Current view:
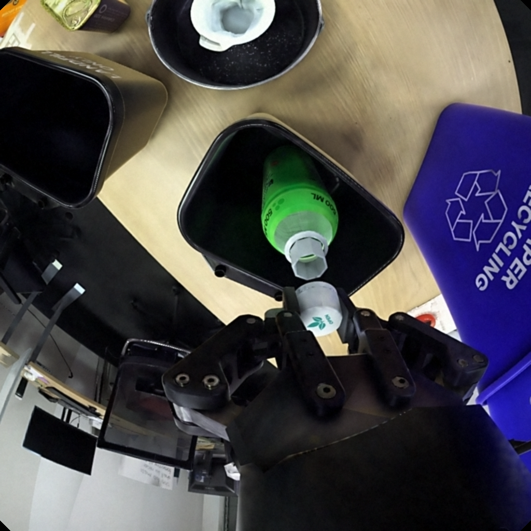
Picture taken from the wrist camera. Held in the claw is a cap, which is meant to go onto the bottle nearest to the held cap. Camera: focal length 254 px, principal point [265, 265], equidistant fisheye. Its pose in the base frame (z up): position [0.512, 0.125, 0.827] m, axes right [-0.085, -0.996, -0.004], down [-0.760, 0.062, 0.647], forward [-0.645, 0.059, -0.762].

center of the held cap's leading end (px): [314, 297]
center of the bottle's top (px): [309, 266]
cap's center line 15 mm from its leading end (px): [317, 315]
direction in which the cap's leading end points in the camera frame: [0.01, -0.63, 0.77]
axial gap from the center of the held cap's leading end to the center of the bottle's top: 18.1 mm
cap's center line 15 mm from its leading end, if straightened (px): [317, 316]

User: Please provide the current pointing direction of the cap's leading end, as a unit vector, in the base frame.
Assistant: [-0.02, -0.01, -1.00]

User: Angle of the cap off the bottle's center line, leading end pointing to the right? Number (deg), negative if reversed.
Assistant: 0.1

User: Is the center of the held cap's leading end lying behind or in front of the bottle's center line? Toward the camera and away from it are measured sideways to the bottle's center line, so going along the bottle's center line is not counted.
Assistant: behind

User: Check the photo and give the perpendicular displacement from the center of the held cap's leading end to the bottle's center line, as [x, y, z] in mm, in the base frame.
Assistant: [10.9, 1.1, 0.0]

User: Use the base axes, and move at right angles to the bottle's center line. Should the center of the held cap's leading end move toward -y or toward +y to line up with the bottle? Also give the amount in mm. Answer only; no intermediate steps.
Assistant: 1.1 mm +y
